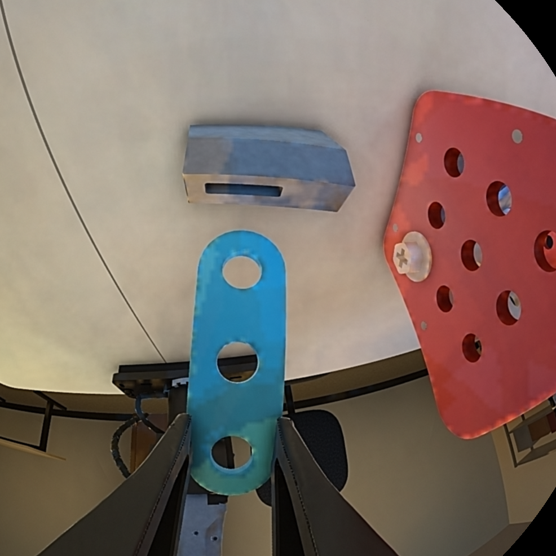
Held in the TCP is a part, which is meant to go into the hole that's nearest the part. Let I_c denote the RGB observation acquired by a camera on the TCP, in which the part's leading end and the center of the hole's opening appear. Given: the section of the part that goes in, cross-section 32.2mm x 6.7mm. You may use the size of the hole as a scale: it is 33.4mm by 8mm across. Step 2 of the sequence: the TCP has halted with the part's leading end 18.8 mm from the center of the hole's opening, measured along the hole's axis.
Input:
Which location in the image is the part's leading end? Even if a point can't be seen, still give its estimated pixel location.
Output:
(243, 232)
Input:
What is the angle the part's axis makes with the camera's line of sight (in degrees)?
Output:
62°
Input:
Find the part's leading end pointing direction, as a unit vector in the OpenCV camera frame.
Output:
[0.06, -0.95, 0.30]
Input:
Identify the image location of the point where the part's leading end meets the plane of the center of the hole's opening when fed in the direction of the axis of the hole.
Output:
(243, 196)
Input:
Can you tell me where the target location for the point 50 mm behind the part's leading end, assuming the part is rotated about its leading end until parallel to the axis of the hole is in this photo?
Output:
(240, 356)
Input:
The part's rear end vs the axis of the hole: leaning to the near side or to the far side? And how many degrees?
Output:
Near side, 1°
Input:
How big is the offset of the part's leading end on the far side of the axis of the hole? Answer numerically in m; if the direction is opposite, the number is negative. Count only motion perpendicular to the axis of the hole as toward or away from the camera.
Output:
+0.0050
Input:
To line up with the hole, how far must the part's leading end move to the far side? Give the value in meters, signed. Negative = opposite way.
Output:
-0.0050
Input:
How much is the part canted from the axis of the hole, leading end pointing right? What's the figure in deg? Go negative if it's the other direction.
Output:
+1
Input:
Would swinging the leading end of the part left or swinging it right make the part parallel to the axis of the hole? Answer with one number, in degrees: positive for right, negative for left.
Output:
-1
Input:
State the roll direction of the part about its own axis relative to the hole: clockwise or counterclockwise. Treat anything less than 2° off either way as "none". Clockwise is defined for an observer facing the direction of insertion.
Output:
none
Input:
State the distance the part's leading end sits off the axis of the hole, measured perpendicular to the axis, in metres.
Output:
0.0050 m
